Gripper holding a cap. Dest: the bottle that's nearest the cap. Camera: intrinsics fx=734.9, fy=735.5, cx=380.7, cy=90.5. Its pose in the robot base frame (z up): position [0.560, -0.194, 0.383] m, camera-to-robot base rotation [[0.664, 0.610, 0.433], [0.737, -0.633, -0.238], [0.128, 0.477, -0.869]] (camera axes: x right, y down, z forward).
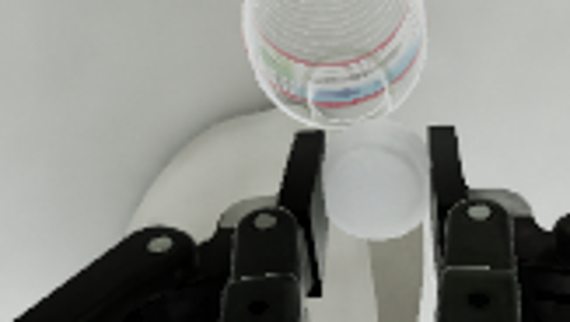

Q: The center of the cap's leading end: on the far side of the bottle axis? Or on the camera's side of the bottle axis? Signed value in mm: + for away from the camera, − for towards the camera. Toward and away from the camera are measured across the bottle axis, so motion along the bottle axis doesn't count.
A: 3

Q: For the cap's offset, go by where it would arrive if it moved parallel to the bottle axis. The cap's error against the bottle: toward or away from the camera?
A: Away

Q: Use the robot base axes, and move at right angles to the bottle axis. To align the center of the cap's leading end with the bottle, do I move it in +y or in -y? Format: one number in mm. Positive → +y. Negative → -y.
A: -1

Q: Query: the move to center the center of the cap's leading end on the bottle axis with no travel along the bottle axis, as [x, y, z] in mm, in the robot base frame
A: [-4.2, -1.4, 0.0]

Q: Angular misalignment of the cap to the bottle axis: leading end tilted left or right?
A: Right

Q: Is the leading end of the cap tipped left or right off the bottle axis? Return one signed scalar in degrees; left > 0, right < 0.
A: -6

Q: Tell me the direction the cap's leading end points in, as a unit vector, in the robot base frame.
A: [0.13, 0.05, -0.99]
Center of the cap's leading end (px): (376, 168)
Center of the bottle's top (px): (351, 108)
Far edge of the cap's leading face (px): (385, 215)
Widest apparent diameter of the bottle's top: 81 px
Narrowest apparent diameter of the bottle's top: 69 px
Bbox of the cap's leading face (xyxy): [319, 118, 433, 216]
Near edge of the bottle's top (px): (343, 73)
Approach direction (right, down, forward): [-0.13, -0.48, 0.87]
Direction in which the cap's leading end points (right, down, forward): [0.00, -0.42, 0.91]
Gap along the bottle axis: 27 mm
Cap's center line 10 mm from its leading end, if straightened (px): (382, 192)
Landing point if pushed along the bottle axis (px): (365, 114)
